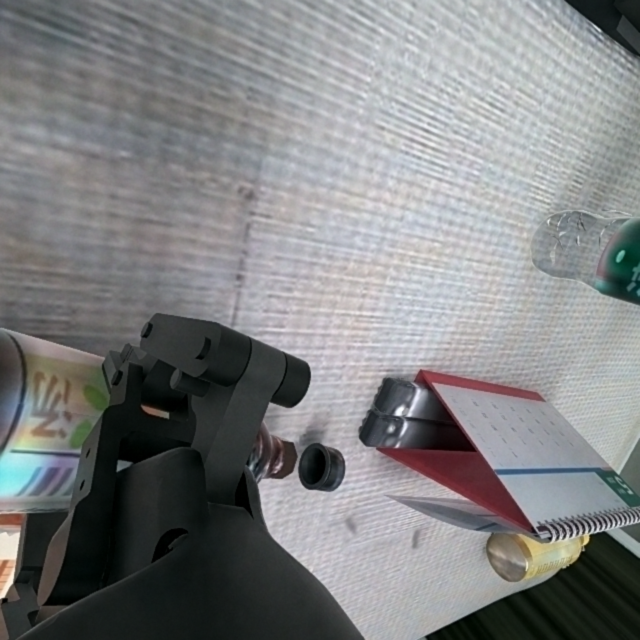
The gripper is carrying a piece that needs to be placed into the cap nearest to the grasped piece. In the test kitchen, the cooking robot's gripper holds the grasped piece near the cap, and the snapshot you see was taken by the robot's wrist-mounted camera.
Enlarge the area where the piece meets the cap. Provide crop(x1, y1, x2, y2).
crop(240, 390, 380, 530)
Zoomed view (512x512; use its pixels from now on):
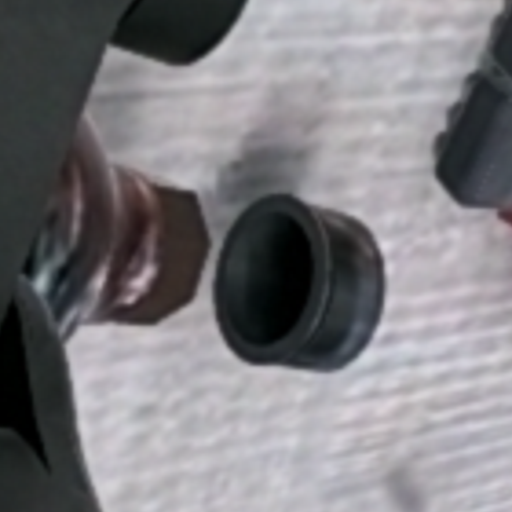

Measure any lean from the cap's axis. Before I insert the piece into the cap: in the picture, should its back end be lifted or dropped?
Lifted

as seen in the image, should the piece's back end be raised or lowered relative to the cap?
it should be raised.

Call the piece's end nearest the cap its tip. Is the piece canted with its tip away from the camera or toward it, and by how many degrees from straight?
Tip away from the camera, 9°

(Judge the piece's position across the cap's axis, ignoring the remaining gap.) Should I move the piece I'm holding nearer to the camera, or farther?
I should move it farther.

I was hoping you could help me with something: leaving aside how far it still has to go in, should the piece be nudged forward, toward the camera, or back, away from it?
back
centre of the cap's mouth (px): (267, 277)
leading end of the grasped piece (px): (156, 249)
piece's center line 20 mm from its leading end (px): (76, 238)
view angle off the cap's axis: 47 degrees
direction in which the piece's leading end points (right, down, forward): [0.60, 0.35, 0.72]
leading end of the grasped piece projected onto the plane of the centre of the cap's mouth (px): (274, 276)
